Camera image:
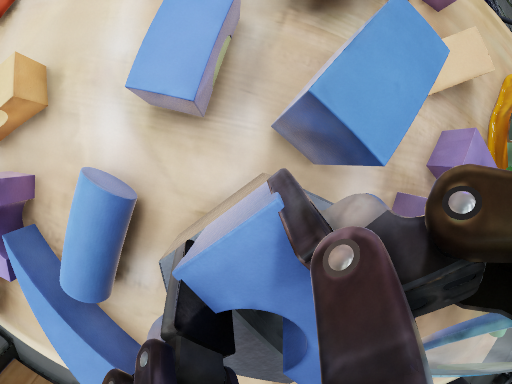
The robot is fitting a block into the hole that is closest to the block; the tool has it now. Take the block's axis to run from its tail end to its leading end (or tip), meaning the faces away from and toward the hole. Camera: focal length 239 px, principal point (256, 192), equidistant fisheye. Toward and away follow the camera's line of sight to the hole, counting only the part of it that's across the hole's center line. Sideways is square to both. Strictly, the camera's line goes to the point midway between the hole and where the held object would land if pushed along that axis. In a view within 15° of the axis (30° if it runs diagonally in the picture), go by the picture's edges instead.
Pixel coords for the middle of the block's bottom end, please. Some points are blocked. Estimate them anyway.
(292, 267)

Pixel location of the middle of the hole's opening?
(286, 308)

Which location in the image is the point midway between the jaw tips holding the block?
(243, 226)

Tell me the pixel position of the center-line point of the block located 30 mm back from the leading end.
(297, 312)

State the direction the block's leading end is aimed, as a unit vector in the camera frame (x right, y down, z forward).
[0.08, -0.23, 0.97]

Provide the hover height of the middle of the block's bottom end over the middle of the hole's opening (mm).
5 mm

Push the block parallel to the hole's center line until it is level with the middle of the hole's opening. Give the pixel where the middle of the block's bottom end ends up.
(289, 262)

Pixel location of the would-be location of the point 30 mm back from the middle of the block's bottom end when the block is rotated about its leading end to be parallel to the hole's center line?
(313, 303)

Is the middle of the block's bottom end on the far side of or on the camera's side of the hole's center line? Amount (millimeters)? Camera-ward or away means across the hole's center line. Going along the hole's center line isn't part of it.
Camera's side, 24 mm

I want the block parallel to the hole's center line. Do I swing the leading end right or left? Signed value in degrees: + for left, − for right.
12

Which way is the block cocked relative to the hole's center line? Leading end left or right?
Right

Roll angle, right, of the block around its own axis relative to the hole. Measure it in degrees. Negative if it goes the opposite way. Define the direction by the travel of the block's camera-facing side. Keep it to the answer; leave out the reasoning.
-2

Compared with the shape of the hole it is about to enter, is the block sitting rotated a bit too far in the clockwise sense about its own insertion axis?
No
